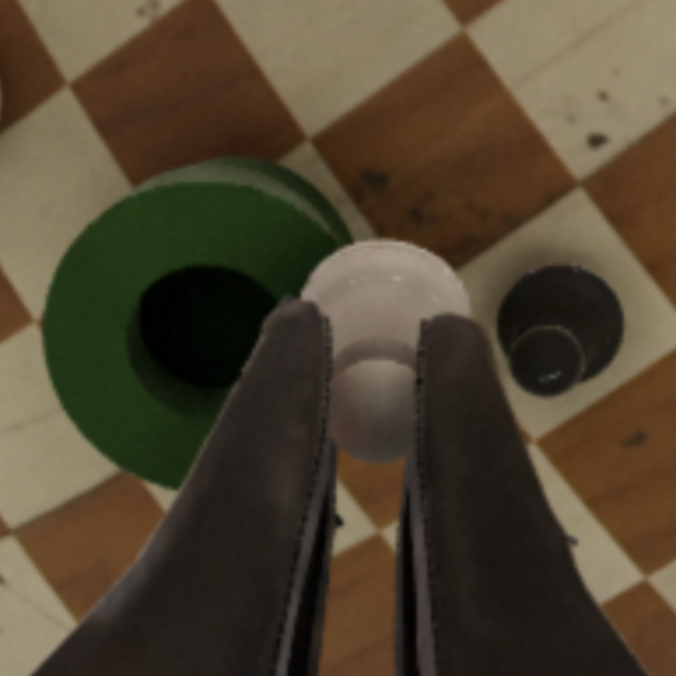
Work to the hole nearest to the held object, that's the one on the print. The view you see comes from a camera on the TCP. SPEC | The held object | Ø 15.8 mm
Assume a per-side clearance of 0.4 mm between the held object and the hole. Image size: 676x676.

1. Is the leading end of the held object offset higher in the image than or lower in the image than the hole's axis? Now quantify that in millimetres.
Higher, 5.3 mm
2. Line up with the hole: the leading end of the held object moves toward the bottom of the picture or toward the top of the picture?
Down
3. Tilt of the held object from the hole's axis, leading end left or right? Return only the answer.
Right
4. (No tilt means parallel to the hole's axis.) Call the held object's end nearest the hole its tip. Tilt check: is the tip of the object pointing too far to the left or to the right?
right
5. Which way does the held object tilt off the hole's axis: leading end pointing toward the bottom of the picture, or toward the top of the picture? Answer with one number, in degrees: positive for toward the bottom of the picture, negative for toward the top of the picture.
-13.5
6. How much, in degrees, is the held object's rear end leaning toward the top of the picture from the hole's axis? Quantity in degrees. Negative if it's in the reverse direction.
-13.5
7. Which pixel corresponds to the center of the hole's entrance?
[208, 343]
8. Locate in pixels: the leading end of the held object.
[384, 315]
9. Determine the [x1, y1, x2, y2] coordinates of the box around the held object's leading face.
[298, 238, 470, 389]
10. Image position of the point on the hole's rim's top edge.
[208, 264]
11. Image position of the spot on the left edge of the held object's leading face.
[298, 311]
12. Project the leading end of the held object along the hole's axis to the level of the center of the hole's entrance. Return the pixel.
[371, 296]
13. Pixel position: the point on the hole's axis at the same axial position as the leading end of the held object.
[205, 367]
